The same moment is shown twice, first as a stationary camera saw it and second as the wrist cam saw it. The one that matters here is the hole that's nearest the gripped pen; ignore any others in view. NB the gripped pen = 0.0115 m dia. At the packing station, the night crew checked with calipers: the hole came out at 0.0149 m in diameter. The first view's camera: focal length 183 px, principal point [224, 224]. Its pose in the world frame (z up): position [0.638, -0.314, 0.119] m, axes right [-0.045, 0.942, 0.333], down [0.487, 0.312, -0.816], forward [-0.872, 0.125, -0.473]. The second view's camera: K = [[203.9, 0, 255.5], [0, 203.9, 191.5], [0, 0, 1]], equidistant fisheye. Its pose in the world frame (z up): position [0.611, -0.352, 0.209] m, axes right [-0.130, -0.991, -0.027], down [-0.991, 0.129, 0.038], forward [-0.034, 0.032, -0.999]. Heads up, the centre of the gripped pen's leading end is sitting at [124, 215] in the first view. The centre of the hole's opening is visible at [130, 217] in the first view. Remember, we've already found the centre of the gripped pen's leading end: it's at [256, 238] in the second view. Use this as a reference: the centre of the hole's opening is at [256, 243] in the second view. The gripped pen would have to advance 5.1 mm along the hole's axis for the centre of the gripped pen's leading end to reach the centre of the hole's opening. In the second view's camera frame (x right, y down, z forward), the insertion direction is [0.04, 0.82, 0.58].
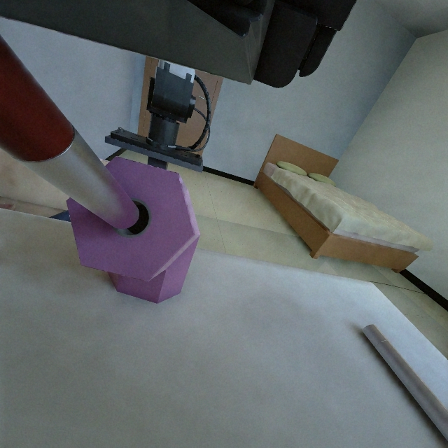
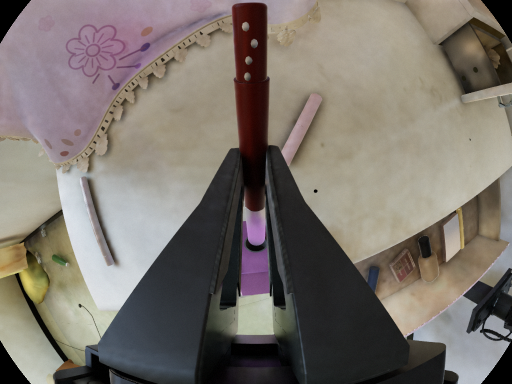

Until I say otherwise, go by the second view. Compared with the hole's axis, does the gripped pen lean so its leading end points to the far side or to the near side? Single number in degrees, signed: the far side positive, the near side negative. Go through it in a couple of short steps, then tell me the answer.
If it were straight, the gripped pen would be seen about 42° from end-on
It's seen about 27° from end-on
Its back end leans 42 - 27 = 15° to the near side, so its leading end points to the far side
Answer: +15
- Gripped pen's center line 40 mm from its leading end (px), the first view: [45, 141]
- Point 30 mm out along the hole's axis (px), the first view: [79, 206]
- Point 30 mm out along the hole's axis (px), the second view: [254, 210]
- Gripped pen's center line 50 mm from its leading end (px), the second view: [255, 191]
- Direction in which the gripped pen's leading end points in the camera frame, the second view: [0.02, 0.64, 0.77]
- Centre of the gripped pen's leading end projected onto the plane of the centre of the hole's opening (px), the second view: [256, 243]
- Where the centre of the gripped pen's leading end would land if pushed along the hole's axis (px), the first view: [130, 216]
